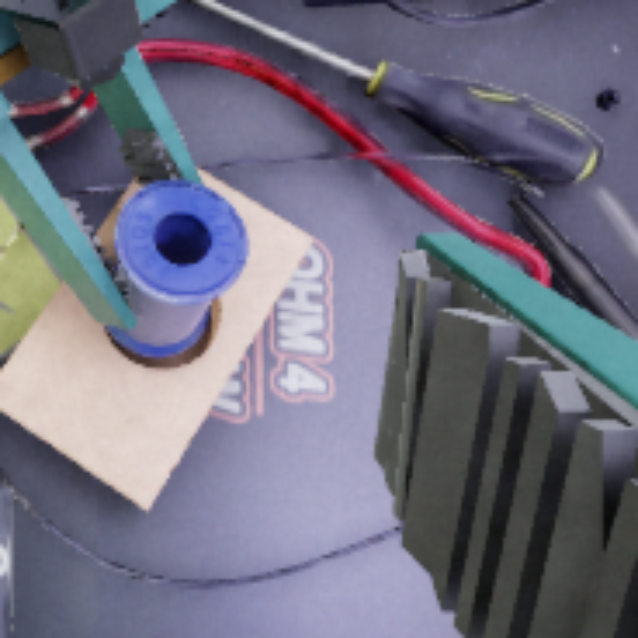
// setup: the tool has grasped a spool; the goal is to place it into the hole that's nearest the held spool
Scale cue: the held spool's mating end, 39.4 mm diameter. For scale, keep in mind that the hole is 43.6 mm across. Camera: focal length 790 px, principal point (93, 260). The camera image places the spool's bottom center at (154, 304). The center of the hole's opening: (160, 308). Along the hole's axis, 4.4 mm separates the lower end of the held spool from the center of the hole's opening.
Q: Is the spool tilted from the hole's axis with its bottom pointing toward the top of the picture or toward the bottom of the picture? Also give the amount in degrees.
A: down, 9°
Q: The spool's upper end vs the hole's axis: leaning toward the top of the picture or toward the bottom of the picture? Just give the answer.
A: up
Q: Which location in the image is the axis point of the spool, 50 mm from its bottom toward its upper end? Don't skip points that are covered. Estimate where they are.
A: (182, 243)
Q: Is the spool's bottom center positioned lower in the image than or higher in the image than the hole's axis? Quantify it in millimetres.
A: higher, 1 mm
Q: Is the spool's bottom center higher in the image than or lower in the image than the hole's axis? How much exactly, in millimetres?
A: higher, 1 mm
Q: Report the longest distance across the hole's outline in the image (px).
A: 121 px
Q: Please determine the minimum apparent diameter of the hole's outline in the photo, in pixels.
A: 117 px
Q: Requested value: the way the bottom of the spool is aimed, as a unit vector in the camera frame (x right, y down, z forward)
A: [-0.09, 0.41, 0.91]
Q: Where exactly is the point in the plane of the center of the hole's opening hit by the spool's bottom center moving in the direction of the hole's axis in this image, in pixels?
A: (153, 306)
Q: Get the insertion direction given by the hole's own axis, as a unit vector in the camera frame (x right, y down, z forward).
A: [0.00, 0.27, 0.96]
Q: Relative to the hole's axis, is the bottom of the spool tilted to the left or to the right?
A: left
